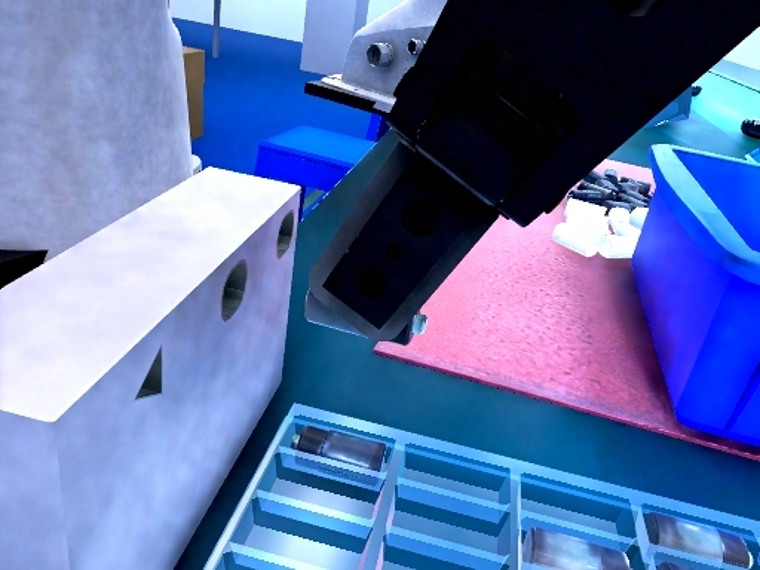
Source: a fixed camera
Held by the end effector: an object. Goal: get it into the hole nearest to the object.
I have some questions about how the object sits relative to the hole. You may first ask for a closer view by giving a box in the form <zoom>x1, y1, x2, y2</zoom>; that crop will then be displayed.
<zoom>170, 120, 490, 440</zoom>
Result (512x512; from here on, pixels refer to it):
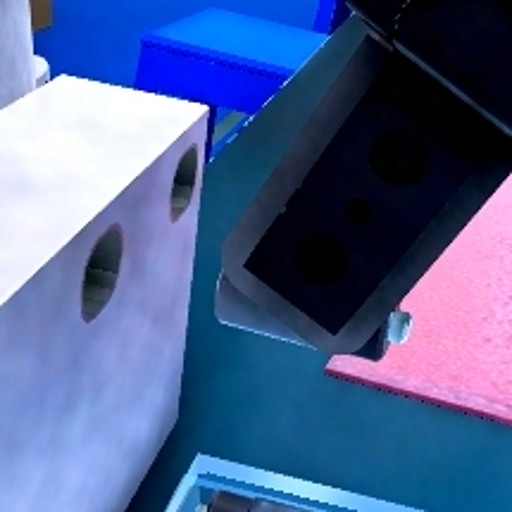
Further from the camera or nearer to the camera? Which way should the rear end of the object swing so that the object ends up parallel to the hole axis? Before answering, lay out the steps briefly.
If it were straight, the object would be seen about 79° from end-on
It's seen about 74° from end-on
Its rear end leans 79 - 74 = 5° nearer to the camera, so its leading end points further from the camera
Answer: Further
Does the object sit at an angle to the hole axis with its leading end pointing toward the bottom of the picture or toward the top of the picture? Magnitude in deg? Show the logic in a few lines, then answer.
Leading end at [229, 281]
20 mm back along its center line: [364, 317]
If it were straight, that would be at [366, 313]
The difference has a component of 5.0 px toward the bottom of the picture
At about 7.18 px/mm, that's 5.0 / 7.18 = 0.7 mm
Its rear end leans asin(0.7 / 20) = 2° that way, so its leading end points toward the top of the picture
Answer: 2 degrees up
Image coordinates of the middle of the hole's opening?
[102, 272]
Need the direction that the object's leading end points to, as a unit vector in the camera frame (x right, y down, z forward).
[-0.95, -0.25, 0.19]
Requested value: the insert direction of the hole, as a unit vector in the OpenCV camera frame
[-0.97, -0.22, 0.09]
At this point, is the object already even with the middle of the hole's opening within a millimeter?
No
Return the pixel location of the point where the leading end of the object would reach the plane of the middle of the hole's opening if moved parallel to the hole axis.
[111, 254]
